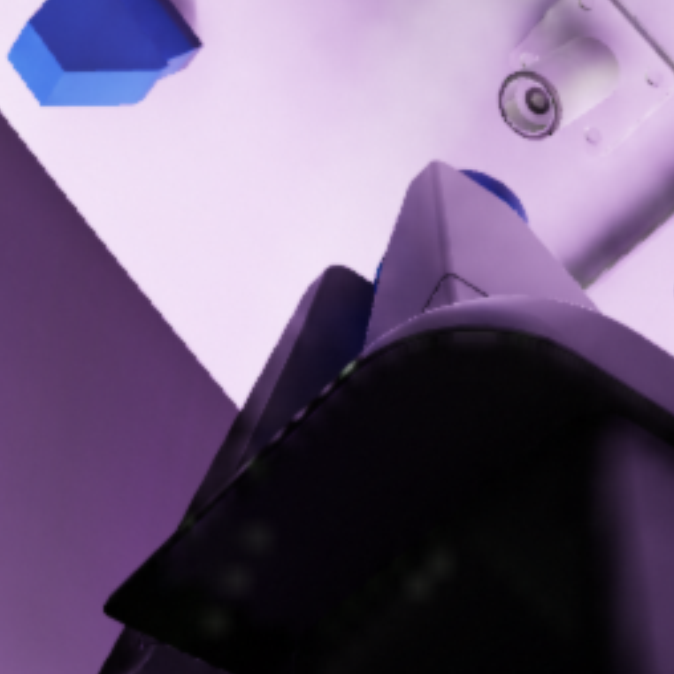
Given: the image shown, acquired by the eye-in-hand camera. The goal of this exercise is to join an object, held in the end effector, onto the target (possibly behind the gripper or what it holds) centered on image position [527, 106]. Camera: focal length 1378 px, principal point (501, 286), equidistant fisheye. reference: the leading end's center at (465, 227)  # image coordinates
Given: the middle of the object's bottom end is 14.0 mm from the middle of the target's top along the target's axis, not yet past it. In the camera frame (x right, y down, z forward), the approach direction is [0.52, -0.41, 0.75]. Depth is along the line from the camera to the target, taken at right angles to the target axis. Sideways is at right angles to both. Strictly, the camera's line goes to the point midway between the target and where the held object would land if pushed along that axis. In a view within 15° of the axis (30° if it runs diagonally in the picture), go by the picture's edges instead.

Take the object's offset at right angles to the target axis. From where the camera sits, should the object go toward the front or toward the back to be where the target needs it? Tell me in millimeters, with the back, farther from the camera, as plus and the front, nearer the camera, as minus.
-5.8 mm
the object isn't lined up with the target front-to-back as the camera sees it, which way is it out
back, away from the camera
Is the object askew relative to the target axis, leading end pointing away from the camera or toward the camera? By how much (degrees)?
18 deg away
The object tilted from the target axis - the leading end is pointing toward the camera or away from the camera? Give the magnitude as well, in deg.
18 deg away
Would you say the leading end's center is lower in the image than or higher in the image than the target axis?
Lower
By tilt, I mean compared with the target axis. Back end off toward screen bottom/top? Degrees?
Toward screen bottom, 14°
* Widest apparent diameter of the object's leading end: 132 px
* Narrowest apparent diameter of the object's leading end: 116 px
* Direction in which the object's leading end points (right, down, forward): [0.15, -0.48, 0.86]
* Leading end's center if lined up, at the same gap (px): (461, 148)
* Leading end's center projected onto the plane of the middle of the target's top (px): (529, 181)
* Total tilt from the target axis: 23 deg
